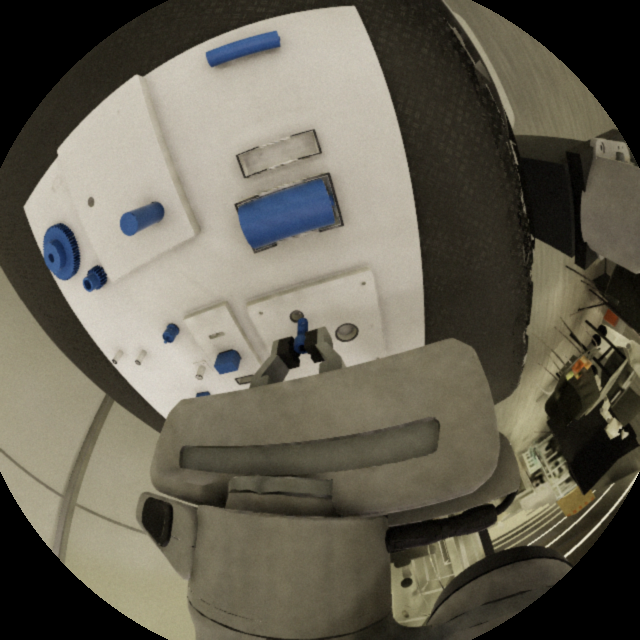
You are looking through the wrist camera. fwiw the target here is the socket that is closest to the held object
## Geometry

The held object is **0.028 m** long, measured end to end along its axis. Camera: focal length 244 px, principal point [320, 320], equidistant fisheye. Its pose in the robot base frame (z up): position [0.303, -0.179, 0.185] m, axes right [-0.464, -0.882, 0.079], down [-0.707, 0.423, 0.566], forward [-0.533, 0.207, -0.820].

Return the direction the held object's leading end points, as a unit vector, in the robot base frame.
[0.11, -0.10, -0.99]

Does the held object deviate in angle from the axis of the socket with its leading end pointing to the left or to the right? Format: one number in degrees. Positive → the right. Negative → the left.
+1.6

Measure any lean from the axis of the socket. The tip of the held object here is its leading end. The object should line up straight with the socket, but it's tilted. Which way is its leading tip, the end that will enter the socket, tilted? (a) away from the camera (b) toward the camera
b

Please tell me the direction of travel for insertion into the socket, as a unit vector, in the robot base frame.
[0.00, 0.00, -1.00]

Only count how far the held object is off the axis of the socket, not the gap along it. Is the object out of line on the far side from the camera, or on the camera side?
On the camera side, 6.3 mm.

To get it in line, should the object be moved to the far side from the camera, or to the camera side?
To the far side from the camera, 6.3 mm.

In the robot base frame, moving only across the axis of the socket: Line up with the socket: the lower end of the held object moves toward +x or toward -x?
-x
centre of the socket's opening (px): [296, 316]
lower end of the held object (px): [302, 321]
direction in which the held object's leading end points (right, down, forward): [-0.05, -0.68, 0.73]
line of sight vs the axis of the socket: 33.7 deg
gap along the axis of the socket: 16.6 mm
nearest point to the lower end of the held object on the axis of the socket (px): [296, 328]
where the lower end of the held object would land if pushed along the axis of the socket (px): [302, 310]
